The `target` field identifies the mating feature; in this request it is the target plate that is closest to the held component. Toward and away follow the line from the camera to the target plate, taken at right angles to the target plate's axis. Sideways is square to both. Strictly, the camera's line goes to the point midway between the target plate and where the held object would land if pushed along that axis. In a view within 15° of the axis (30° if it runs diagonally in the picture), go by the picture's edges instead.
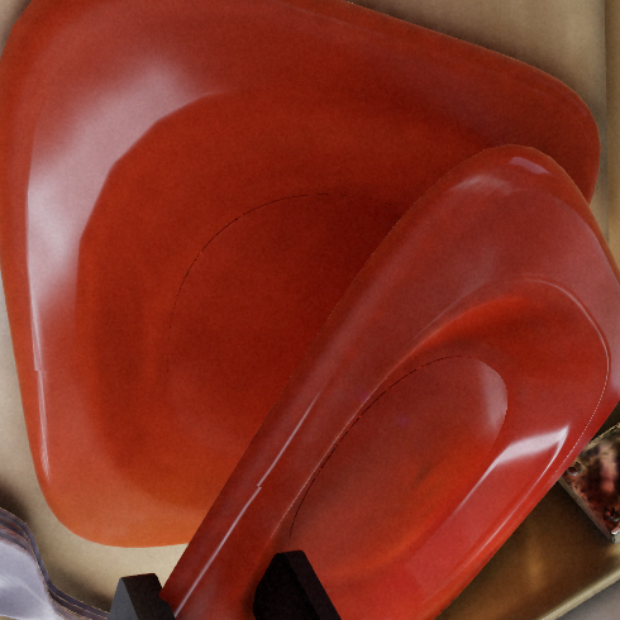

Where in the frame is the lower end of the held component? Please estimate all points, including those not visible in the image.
(404, 476)

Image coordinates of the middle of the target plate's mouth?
(325, 364)

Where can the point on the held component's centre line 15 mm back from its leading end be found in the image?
(439, 509)

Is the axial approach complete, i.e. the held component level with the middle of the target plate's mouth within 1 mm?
No

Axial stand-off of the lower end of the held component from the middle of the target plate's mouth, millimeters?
35 mm

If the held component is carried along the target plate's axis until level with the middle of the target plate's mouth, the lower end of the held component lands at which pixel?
(355, 402)

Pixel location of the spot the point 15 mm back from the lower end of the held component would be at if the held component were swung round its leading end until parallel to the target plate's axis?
(429, 513)

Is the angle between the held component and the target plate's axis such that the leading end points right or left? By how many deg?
Left, 11 deg

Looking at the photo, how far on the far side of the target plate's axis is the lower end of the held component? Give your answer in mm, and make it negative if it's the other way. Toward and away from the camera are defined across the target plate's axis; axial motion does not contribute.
21

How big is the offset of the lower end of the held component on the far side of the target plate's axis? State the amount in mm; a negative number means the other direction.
21
